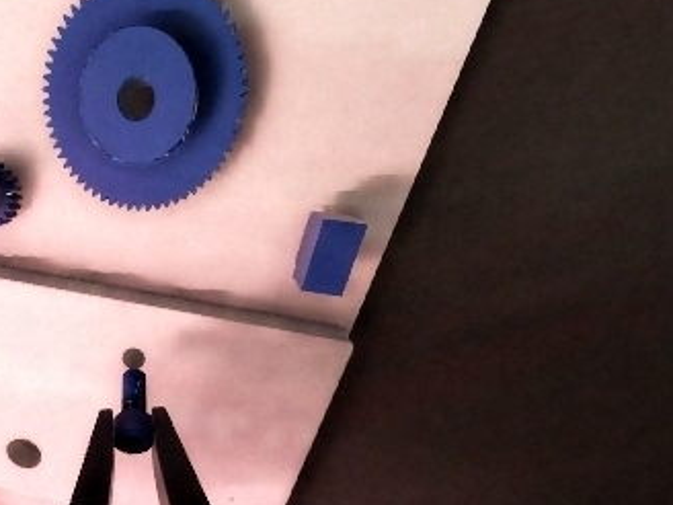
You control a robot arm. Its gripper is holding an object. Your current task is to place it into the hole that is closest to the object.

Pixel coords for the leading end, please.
(134, 376)

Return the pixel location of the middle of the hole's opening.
(133, 358)

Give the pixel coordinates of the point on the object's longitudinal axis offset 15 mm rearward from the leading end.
(133, 408)

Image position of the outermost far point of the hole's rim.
(130, 368)

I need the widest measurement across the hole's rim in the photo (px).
23 px

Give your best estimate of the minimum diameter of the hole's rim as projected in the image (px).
21 px

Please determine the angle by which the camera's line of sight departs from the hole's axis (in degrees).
27°

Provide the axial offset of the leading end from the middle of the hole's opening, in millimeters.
18.1 mm

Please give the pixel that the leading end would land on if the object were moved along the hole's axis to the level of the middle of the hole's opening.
(141, 354)

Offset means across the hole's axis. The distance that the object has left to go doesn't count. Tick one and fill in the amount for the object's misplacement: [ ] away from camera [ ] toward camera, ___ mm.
Toward camera, 2.7 mm

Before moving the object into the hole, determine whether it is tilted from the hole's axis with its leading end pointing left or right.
Left

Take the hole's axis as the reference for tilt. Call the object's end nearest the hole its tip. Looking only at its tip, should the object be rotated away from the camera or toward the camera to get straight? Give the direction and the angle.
Away from the camera, 14°

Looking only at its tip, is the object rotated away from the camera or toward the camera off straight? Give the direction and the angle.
Toward the camera, 14°

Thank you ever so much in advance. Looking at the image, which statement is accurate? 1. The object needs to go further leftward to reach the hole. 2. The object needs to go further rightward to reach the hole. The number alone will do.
1

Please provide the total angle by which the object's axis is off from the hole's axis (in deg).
18°
